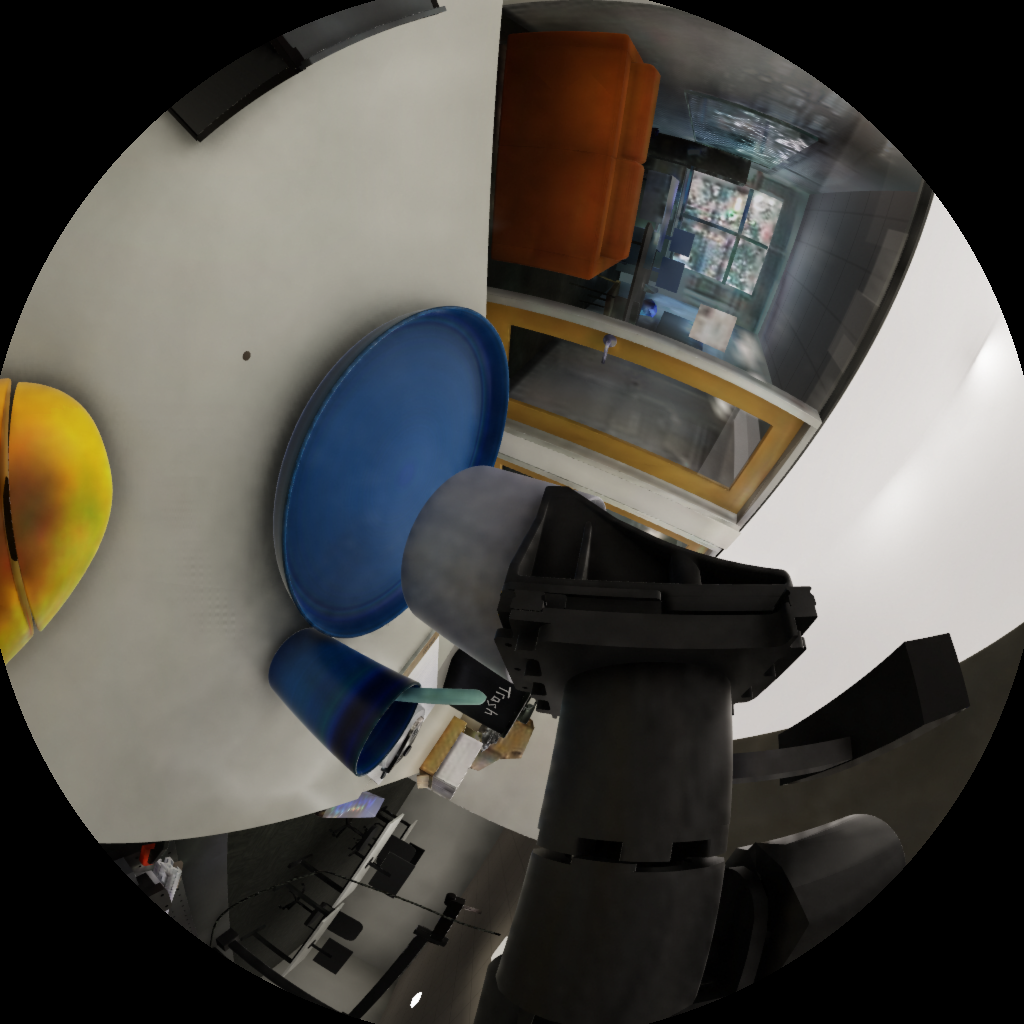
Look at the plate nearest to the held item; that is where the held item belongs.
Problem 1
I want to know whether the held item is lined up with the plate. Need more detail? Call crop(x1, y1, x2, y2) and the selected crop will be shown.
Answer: crop(130, 60, 760, 690)
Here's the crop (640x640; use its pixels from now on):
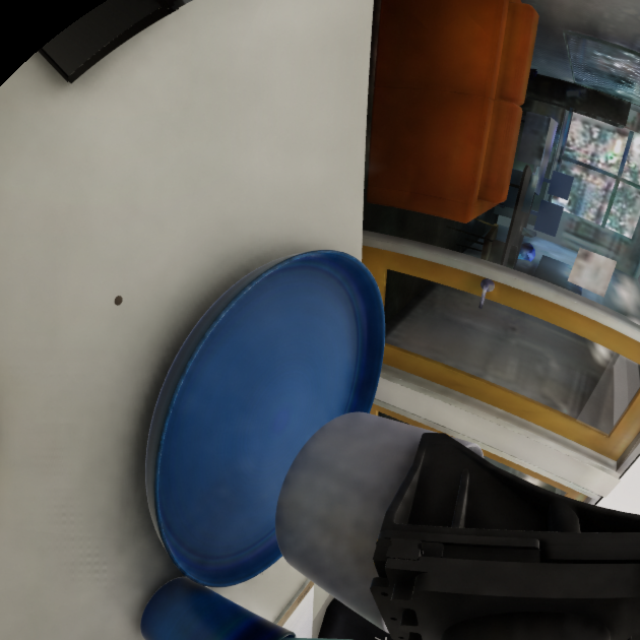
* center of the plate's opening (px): (301, 431)
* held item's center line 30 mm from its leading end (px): (370, 509)
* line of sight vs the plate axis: 63°
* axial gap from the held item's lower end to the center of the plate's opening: 38.3 mm
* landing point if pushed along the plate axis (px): (289, 469)
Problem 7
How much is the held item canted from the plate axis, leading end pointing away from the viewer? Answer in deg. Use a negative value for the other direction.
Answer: +15
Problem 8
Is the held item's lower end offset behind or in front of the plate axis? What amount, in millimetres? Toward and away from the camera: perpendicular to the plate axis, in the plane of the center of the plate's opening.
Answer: behind, 8.7 mm
